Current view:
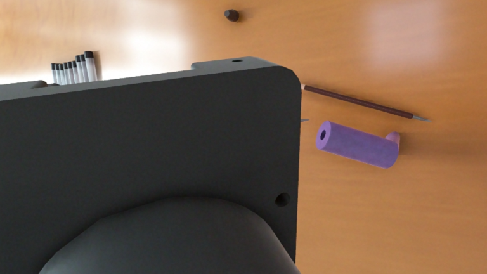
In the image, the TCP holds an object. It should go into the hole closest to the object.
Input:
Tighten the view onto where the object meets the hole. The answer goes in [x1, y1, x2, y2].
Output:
[260, 80, 360, 180]
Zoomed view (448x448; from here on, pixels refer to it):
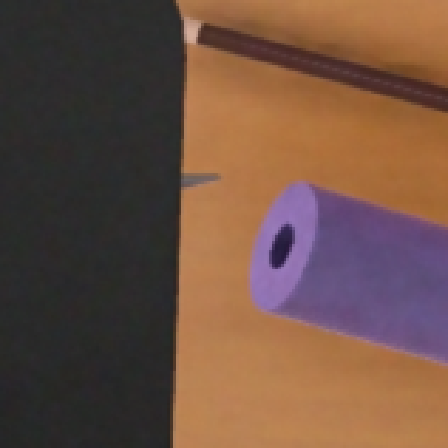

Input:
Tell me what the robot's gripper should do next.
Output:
Swing the object's tail end 22° toward the top of the picture and 5° away from the viewer, pivoting on its leading end. Shift the object 6.4 mm toward the bottom of the picture and 8.0 mm toward the viewer. Then slide it straight in.
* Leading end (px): (222, 176)
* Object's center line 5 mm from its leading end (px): (186, 180)
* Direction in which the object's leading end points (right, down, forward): [0.98, -0.12, 0.19]
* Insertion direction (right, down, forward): [0.95, 0.27, 0.15]
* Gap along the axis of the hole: 7.4 mm
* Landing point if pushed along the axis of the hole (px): (273, 192)
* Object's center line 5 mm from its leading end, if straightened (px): (187, 165)
